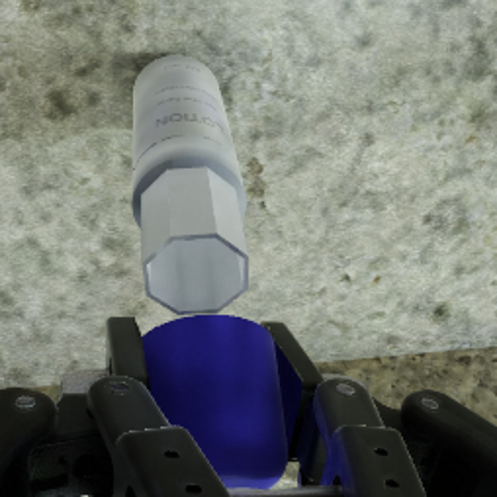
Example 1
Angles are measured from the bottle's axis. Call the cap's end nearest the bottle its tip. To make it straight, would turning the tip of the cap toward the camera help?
No
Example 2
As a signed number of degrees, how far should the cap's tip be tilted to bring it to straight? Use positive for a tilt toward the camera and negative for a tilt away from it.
-12.6°
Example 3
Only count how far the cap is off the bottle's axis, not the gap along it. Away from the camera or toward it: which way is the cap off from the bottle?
away
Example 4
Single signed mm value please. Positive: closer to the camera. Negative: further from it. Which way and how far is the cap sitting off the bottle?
-7.1
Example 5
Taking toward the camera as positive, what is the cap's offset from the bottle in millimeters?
-7.1 mm
